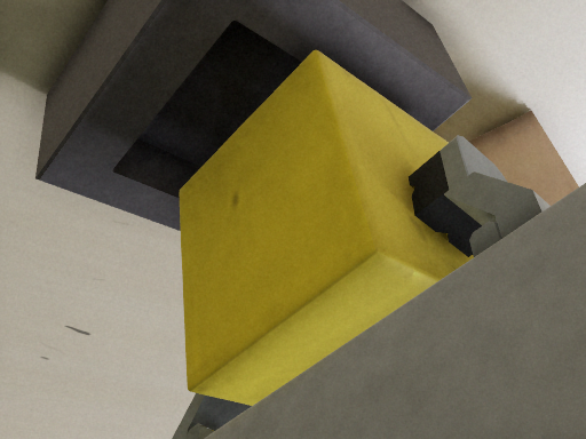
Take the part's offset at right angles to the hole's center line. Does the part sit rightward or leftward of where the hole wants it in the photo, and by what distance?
Rightward, 16.8 mm
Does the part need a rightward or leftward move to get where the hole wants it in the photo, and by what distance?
Leftward, 16.8 mm
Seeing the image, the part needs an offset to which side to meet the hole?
The left
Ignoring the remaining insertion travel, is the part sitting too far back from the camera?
Yes.
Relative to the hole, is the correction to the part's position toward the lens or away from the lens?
Toward the lens
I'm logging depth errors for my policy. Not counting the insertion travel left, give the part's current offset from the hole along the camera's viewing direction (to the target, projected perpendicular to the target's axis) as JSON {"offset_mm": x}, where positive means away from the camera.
{"offset_mm": 5.3}
